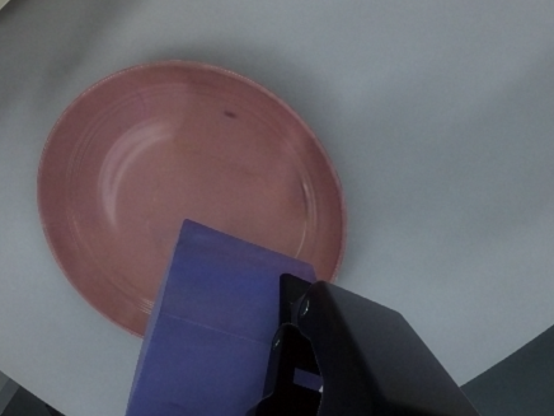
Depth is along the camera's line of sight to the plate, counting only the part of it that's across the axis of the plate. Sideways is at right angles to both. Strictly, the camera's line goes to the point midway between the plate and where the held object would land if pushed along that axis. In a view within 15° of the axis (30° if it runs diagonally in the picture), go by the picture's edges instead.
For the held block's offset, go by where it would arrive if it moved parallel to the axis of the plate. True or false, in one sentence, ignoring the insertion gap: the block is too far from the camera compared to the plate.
False, it is not too far from the camera.
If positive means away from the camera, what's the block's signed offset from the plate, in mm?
-21.5 mm
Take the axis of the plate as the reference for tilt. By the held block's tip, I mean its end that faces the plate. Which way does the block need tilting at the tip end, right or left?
Right
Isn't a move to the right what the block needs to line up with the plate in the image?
No
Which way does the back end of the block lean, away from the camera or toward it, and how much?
Toward the camera, 4 degrees.
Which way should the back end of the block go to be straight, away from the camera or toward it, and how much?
Away from the camera, 4 degrees.
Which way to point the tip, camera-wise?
Toward the camera.
